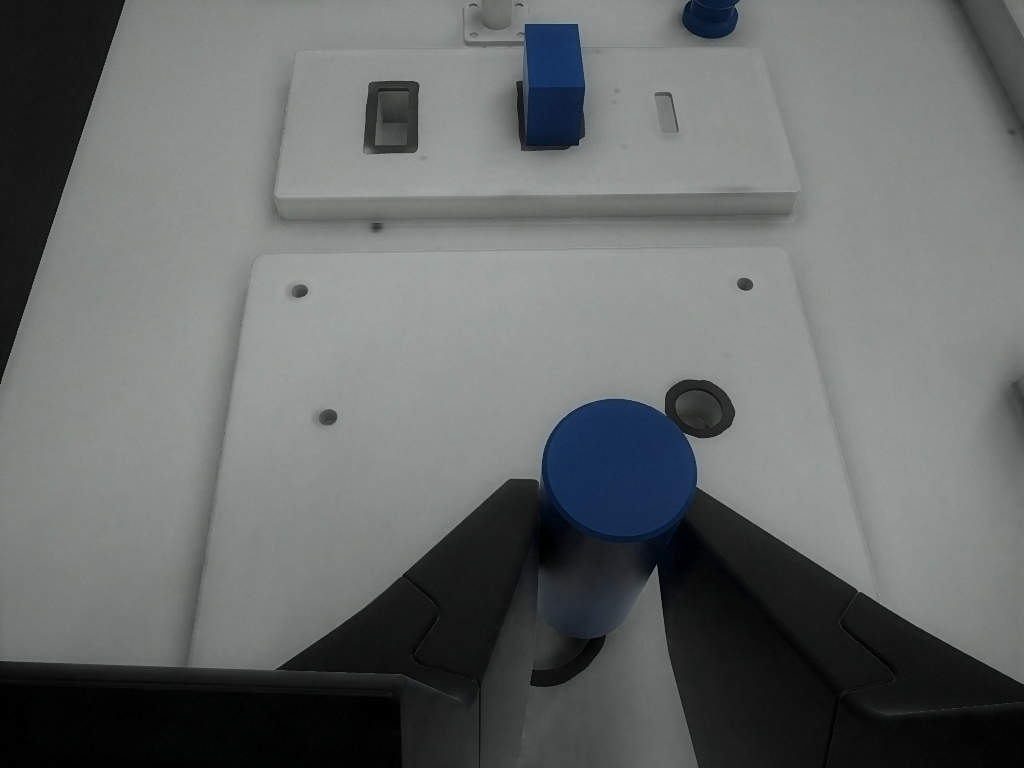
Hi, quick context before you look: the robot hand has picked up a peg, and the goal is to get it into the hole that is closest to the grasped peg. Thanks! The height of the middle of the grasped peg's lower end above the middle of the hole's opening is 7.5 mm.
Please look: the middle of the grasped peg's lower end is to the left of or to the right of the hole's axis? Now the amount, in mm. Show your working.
Bottom at (583,586), hole at (540,615)
Gap along the axis ≈ 7.5 mm
Pushed straight in, it lands at (578,600)
Its miss has a component of 34.2 px right
Scale that way ≈ 6.21 px/mm
Offset = 34.2 / 6.21 = 5.5 mm
Answer: 5.5 mm right
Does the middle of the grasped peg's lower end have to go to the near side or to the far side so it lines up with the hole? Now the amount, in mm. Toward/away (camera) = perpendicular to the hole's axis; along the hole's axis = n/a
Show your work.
Bottom at (583,586), hole at (540,615)
Gap along the axis ≈ 7.5 mm
Pushed straight in, it lands at (578,600)
Its miss has a component of 23.8 px to the far side
Scale that way ≈ 6.06 px/mm
Offset = 23.8 / 6.06 = 3.9 mm
Answer: 3.9 mm to the near side
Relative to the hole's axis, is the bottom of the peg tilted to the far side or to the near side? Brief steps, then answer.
If it were straight, the peg would be seen about 19° from end-on
It's seen about 15° from end-on
Its back end leans 19 - 15 = 4° to the near side, so its bottom points to the far side
Answer: Far side
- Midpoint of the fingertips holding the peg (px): (586,518)
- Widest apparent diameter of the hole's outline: 107 px
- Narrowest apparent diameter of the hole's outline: 103 px
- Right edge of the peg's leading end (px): (634,598)
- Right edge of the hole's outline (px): (592,629)
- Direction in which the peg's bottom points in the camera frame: [0.00, 0.46, 0.89]
